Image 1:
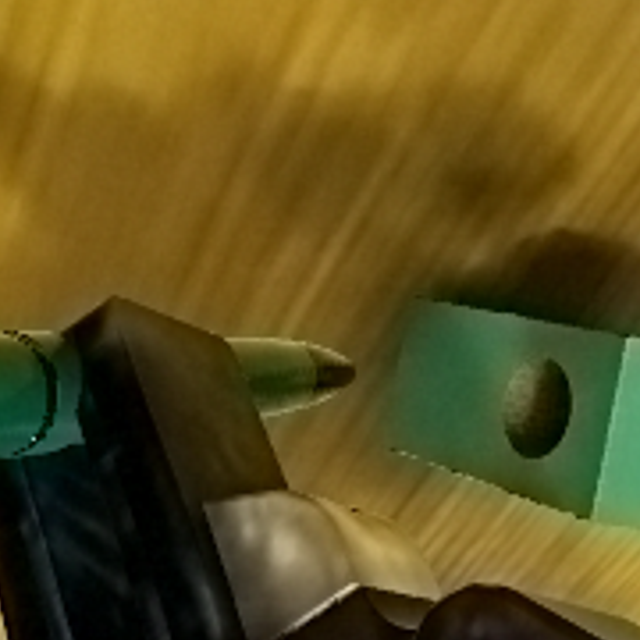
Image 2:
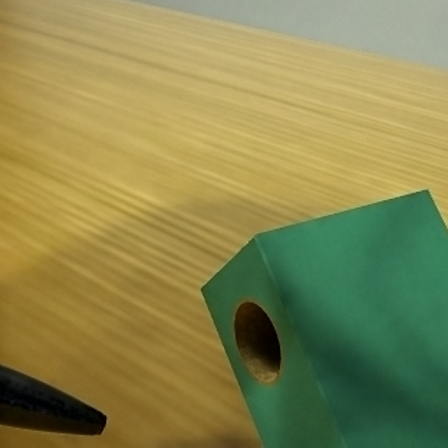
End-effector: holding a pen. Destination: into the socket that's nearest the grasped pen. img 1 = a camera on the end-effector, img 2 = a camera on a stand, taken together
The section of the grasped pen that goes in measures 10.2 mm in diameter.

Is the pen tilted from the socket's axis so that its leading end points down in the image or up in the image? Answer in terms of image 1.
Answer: up

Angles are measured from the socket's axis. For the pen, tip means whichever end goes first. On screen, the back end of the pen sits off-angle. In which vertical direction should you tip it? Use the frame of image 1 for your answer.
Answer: Up

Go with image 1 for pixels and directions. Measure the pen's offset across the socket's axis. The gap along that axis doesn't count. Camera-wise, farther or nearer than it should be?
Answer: Farther

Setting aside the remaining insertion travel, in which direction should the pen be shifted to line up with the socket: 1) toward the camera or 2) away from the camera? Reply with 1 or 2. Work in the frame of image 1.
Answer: 1

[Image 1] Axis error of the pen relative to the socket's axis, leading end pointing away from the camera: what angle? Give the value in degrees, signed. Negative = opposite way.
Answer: +36

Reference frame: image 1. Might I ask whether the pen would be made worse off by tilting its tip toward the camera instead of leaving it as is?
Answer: No
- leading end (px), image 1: (346, 371)
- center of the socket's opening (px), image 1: (536, 407)
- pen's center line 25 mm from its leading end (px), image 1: (276, 376)
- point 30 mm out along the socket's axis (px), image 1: (380, 379)
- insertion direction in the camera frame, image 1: [0.85, 0.20, 0.49]
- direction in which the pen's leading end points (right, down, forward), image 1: [0.41, 0.07, 0.91]
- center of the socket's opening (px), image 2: (256, 341)
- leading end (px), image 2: (105, 426)
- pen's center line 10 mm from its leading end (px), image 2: (47, 409)
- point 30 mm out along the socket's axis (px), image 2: (112, 393)
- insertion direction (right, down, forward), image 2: [0.75, -0.17, 0.64]
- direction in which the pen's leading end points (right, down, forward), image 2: [0.82, 0.40, 0.40]
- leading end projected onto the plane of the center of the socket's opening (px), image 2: (266, 364)
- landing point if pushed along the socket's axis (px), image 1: (517, 402)
